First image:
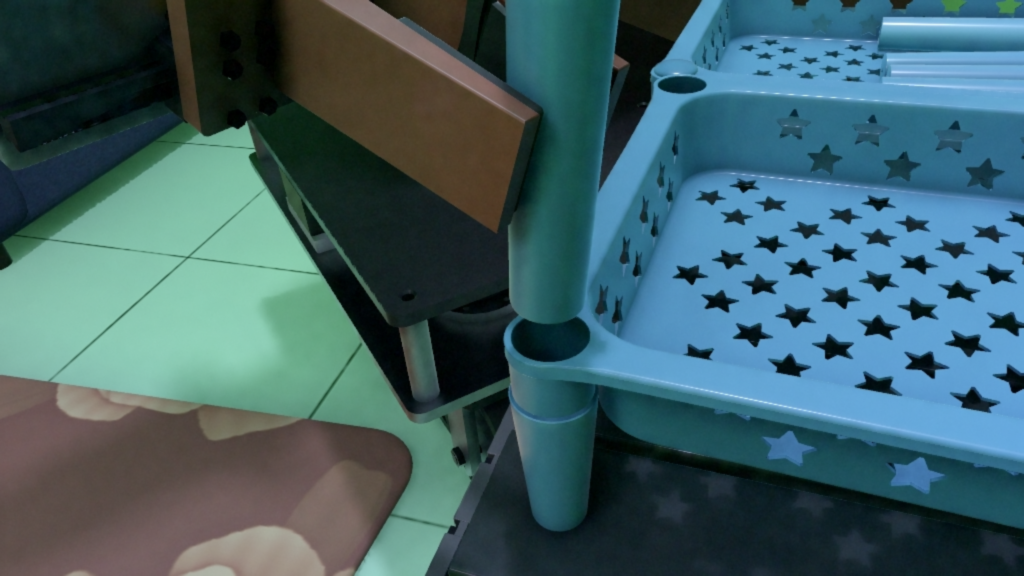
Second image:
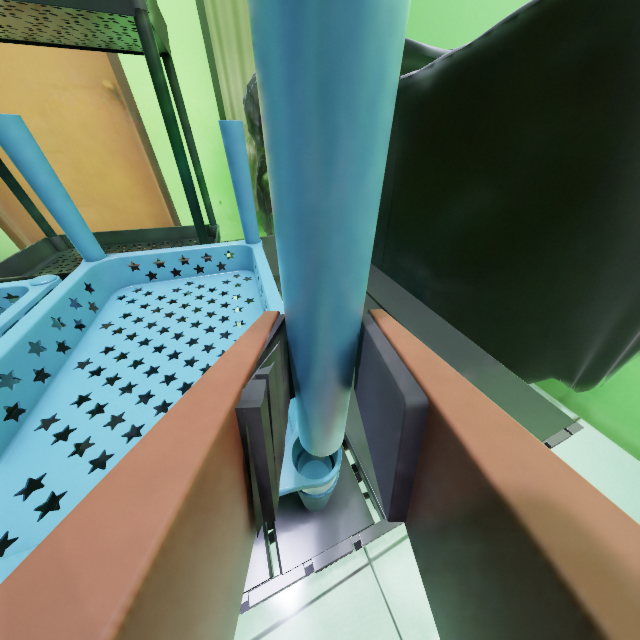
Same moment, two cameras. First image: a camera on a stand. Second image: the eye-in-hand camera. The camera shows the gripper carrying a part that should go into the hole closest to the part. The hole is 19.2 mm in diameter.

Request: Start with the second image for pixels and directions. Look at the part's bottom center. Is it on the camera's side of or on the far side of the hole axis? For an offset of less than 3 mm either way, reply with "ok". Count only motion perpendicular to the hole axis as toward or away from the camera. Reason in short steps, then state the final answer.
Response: The second image: bottom at x=321, y=434, hole at x=314, y=451
The first image: bottom at x=547, y=301, hole at x=550, y=334
Let g be the gap along the axis, d the offset away from the second image's camera, and s the offset to the right in the second image
s ≈ 2.7 mm
In the second image it looks 5.9 mm out along the axis: 0.33 g + 0.94 d - 0.03 s = 5.9
In the first image it looks 7.7 mm out along the axis: 0.77 g - 0.41 d - 0.49 s = 7.7
Solving: g = 12.7 mm, d = 1.9 mm
Final answer: ok
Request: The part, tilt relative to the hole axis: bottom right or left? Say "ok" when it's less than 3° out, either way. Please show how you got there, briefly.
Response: Bottom at x=321, y=434
50 mm back along its center line: x=323, y=333
If it were straight, that would be at x=324, y=347
The difference has a component of 0.9 px left
At about 3.84 px/mm, that's 0.9 / 3.84 = 0.2 mm
Its upper end leans asin(0.2 / 50) = 0° that way
Final answer: ok
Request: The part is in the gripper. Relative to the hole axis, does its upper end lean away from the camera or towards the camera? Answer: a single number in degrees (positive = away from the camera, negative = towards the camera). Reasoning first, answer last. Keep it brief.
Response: If it were straight, the part would be seen about 23° from end-on
It's seen about 29° from end-on
Its upper end leans 29 - 23 = 6° away from the camera, so its bottom points towards the camera
Final answer: 6
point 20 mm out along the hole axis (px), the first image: x=546, y=268
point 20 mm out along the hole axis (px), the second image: x=314, y=430
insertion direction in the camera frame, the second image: [-0.01, 0.77, 0.64]
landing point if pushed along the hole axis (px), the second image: x=320, y=447
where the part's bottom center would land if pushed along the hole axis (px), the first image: x=549, y=343
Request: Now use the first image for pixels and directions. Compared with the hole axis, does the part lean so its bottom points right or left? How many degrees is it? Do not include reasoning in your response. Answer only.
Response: 5° left
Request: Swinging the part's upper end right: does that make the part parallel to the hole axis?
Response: no
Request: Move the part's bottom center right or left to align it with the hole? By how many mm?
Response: 0.3 mm right
